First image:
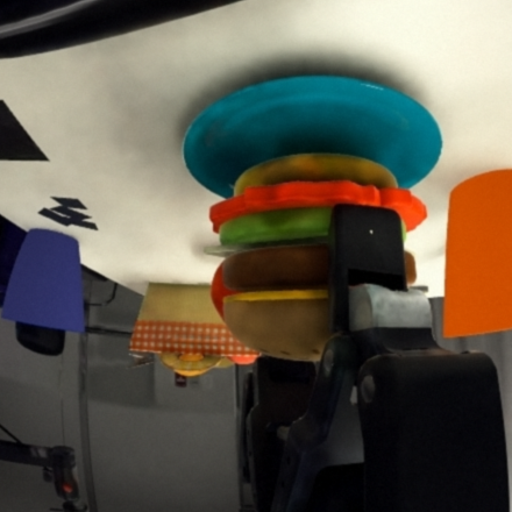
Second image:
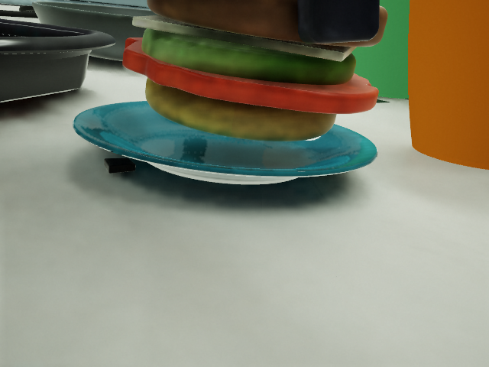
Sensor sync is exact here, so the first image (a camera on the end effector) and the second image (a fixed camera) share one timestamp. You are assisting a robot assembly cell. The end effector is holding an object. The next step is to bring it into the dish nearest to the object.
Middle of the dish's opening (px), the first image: (314, 167)
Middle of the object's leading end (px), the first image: (316, 183)
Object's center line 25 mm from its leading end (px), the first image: (317, 247)
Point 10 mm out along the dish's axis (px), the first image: (315, 191)
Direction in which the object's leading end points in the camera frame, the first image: [-0.02, -0.95, 0.32]
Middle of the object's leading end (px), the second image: (239, 116)
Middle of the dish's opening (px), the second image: (227, 128)
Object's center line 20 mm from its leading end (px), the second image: (248, 55)
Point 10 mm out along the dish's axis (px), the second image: (230, 98)
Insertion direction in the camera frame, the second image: [-0.10, 0.95, 0.30]
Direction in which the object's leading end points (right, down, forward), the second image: [-0.15, 0.92, 0.36]
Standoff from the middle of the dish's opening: 5 mm
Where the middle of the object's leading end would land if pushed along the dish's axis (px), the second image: (238, 130)
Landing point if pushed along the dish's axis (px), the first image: (315, 172)
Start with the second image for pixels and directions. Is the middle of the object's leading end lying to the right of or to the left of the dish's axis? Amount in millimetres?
Right, 4 mm
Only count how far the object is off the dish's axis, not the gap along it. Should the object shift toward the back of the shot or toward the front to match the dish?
Toward the back
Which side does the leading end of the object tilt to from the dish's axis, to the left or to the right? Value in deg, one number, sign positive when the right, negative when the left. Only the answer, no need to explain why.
-3
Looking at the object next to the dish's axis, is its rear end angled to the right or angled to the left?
Right
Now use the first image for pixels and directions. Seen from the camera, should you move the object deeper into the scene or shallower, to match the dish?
Shallower
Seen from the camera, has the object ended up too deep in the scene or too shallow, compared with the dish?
Too deep
